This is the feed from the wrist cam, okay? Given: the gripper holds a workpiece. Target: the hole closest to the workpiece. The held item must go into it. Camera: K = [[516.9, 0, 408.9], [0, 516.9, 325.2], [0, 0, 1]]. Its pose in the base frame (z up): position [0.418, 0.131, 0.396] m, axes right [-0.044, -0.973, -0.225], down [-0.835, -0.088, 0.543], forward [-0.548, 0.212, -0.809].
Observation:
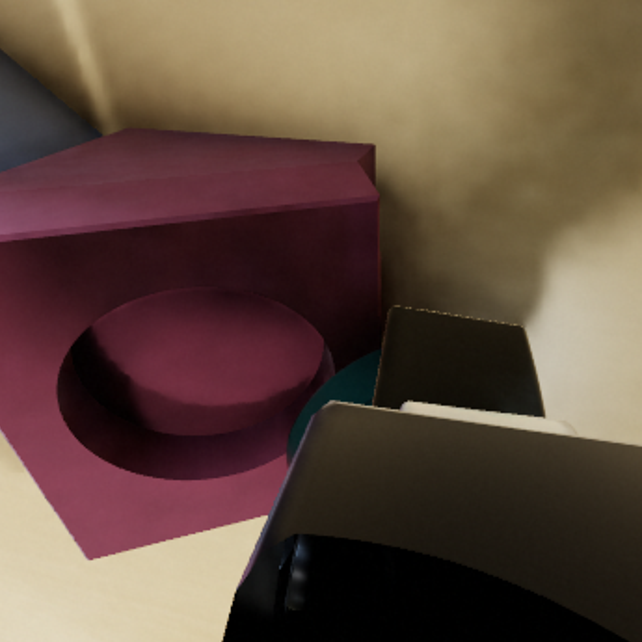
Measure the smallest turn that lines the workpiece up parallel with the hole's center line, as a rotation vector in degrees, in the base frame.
[-8, 2, 1]
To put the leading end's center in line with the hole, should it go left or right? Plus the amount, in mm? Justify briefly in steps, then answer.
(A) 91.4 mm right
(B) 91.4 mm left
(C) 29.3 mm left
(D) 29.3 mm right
Leading end at (391, 422), hole at (208, 396)
Gap along the axis ≈ 5.8 mm
Pushed straight in, it lands at (383, 400)
Its miss has a component of 168.5 px right
Scale that way ≈ 5.75 px/mm
Offset = 168.5 / 5.75 = 29.3 mm
Answer: C
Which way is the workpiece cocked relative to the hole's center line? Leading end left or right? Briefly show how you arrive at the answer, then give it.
Leading end at (391, 422)
10 mm back along its center line: (415, 464)
If it were straight, that would be at (407, 465)
The difference has a component of 8.0 px right
At about 5.83 px/mm, that's 8.0 / 5.83 = 1.4 mm
Its rear end leans asin(1.4 / 10) = 8° that way, so its leading end points left
Answer: left
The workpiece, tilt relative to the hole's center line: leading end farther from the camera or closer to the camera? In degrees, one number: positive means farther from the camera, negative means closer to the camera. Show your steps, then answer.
Leading end at (391, 422)
10 mm back along its center line: (415, 464)
If it were straight, that would be at (407, 465)
The difference has a component of 1.5 px farther from the camera
At about 3.67 px/mm, that's 1.5 / 3.67 = 0.4 mm
Its rear end leans asin(0.4 / 10) = 2° that way, so its leading end points closer to the camera
Answer: -2
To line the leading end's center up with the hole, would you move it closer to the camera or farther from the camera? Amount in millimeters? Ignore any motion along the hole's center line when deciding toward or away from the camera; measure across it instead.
11.2 mm closer
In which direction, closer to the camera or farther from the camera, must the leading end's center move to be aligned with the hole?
closer
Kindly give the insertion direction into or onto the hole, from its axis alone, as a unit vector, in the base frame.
[0.09, 0.51, -0.86]
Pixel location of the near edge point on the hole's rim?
(169, 290)
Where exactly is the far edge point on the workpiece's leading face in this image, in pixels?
(394, 483)
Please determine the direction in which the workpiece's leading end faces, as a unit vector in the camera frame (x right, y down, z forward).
[-0.43, -0.58, 0.69]
